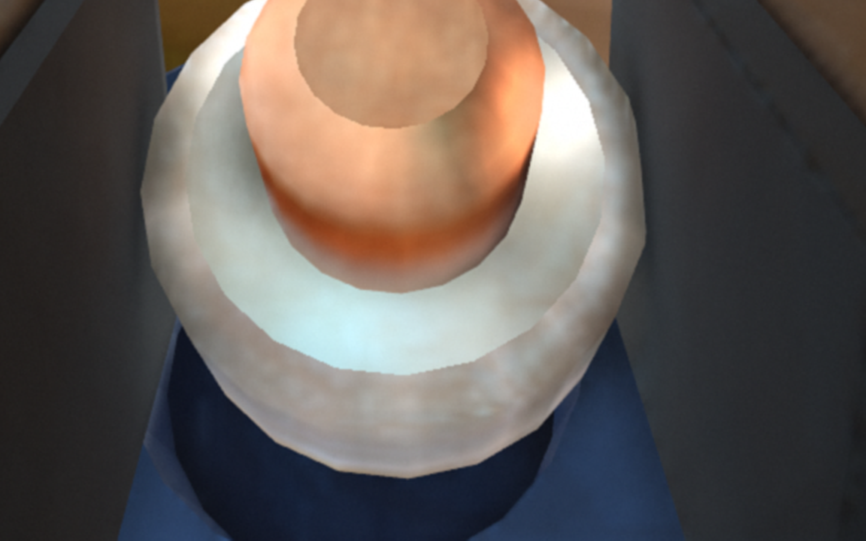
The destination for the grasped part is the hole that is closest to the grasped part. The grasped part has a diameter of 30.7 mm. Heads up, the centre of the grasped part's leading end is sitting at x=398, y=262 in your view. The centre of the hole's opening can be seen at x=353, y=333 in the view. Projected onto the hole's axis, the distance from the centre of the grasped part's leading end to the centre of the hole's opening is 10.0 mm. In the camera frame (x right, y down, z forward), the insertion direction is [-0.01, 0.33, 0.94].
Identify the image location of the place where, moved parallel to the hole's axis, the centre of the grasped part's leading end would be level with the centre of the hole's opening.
x=400, y=297

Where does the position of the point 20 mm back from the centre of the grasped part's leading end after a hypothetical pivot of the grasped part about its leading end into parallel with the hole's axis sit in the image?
x=395, y=168

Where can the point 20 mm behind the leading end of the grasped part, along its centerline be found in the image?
x=395, y=162

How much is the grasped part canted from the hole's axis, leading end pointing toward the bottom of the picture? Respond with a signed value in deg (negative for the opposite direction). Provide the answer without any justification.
+1

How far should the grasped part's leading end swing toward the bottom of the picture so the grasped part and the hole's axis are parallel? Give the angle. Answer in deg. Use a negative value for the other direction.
-1

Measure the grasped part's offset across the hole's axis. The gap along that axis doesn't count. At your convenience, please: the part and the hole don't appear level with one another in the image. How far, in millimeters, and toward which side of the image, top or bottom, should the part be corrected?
Toward the bottom, 2.9 mm

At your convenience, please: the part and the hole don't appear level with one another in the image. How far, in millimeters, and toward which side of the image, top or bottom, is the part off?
Toward the top, 2.9 mm
